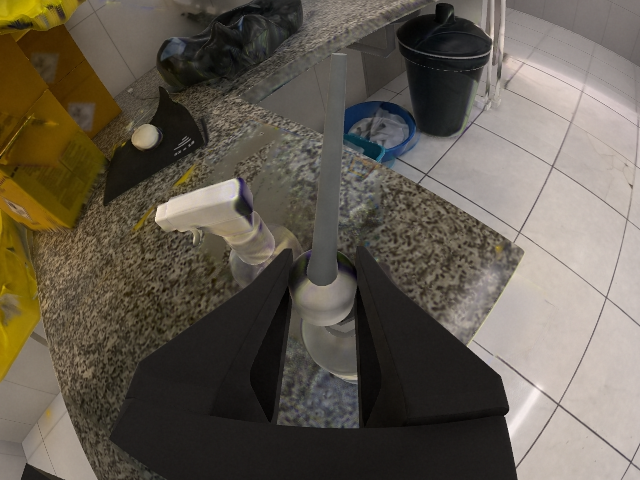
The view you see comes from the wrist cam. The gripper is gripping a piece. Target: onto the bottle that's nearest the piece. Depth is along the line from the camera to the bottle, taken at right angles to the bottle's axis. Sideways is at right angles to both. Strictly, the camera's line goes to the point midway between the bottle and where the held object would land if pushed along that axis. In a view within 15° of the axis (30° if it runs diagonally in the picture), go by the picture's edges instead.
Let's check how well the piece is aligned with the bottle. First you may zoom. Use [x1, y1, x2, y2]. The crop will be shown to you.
[210, 160, 430, 380]
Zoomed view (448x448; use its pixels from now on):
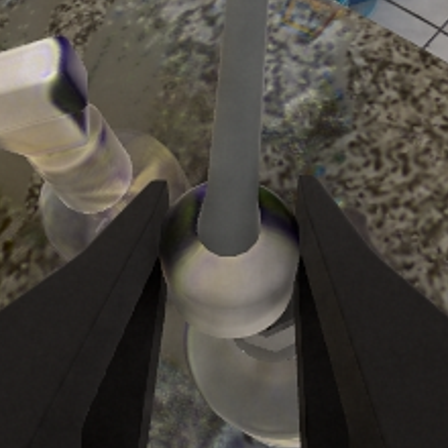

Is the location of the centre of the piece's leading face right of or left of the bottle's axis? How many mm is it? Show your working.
Lower end at (230, 278), bottle at (265, 293)
Gap along the axis ≈ 16.9 mm
Pushed straight on, it lands at (245, 303)
Its miss has a component of 22.6 px left
Scale that way ≈ 4.47 px/mm
Offset = 22.6 / 4.47 = 5.1 mm
Answer: 5.1 mm left

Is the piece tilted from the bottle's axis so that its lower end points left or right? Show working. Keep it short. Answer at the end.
Lower end at (230, 278)
50 mm back along its center line: (225, 137)
If it were straight, that would be at (158, 147)
The difference has a component of 64.4 px right
At about 7.71 px/mm, that's 64.4 / 7.71 = 8.4 mm
Its tail end leans asin(8.4 / 50) = 10° that way, so its lower end points left
Answer: Left
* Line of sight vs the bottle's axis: 20 deg
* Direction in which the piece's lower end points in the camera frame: [0.02, 0.53, 0.85]
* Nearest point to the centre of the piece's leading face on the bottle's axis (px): (253, 267)
